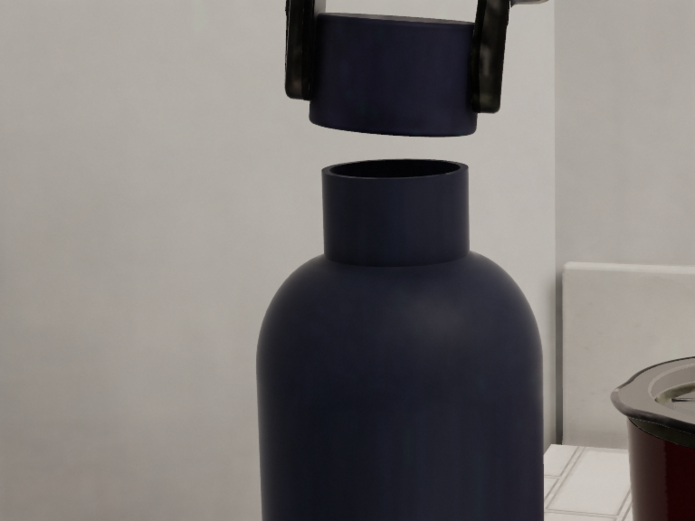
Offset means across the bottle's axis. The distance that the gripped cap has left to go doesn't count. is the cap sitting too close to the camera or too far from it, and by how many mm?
too far from the camera, 10.3 mm

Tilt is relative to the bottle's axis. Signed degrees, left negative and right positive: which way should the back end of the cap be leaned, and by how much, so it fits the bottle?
-5°
